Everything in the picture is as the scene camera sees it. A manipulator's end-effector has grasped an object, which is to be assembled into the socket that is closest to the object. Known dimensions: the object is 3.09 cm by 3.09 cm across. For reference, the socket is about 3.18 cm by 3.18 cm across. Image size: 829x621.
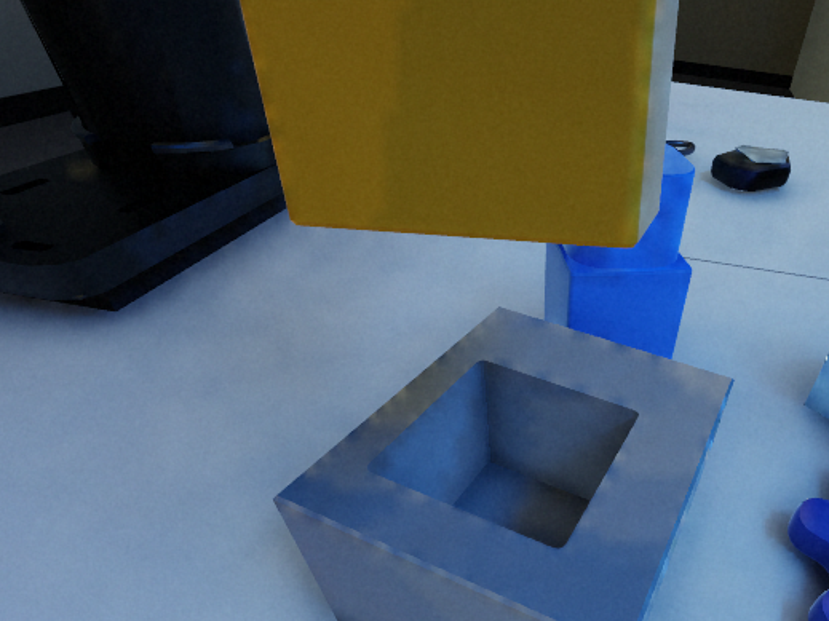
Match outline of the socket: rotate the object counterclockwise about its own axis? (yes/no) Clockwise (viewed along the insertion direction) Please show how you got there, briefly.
Across its bottom, its midline runs from (377, 209) to (650, 227)
Matched to the socket, that would run from (394, 207) to (644, 230)
So it's rolled about 12° counterclockwise
=> no

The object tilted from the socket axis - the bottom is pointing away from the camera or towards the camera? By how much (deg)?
15° towards

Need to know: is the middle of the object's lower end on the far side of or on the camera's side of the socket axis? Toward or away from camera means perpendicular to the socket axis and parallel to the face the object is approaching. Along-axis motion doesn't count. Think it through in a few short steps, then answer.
Bottom at (509, 218), socket at (514, 438)
Gap along the axis ≈ 34.9 mm
Pushed straight in, it lands at (514, 446)
Its miss has a component of 8.4 px towards the camera
Scale that way ≈ 4.41 px/mm
Offset = 8.4 / 4.41 = 1.9 mm
=> camera's side

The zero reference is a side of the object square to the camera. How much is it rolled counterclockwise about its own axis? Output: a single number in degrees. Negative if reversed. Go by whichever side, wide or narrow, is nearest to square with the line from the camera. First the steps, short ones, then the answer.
Across its bottom, its midline runs from (377, 209) to (650, 227)
Square to the camera, that would run from (360, 214) to (647, 222)
So it's rolled about 18° clockwise
=> -18

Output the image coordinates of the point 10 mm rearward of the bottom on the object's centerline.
(505, 108)

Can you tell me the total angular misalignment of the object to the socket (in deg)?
15
